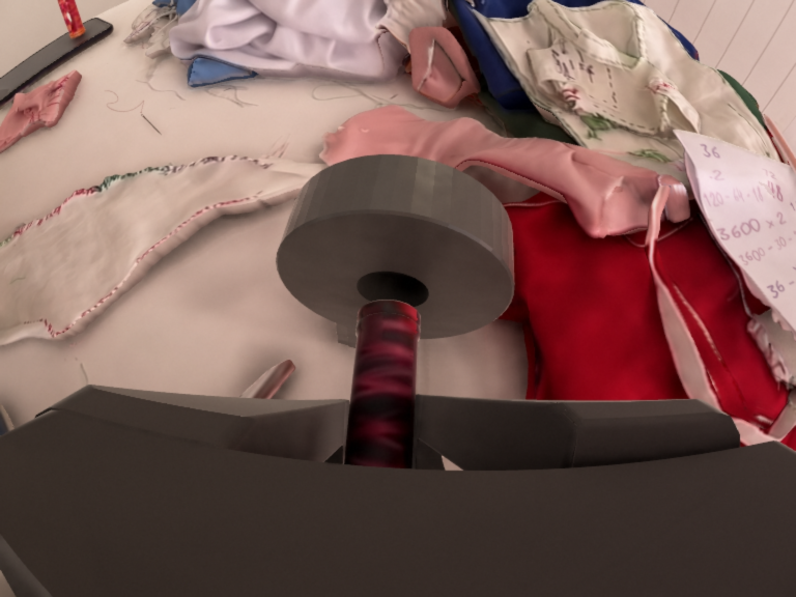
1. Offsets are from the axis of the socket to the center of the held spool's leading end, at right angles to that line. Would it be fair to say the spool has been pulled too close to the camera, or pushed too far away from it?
pushed
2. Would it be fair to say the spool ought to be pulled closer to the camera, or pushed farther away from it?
pulled
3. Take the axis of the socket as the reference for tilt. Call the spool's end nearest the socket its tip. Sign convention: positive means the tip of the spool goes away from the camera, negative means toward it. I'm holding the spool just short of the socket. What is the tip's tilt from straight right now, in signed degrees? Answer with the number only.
3
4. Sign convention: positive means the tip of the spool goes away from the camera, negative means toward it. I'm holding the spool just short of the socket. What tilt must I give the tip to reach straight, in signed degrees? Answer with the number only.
-3
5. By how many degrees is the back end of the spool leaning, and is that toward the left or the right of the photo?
4°, toward the right.
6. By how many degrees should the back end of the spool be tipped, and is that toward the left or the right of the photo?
4°, toward the left.
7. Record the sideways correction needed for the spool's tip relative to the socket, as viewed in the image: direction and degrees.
Right, 4°
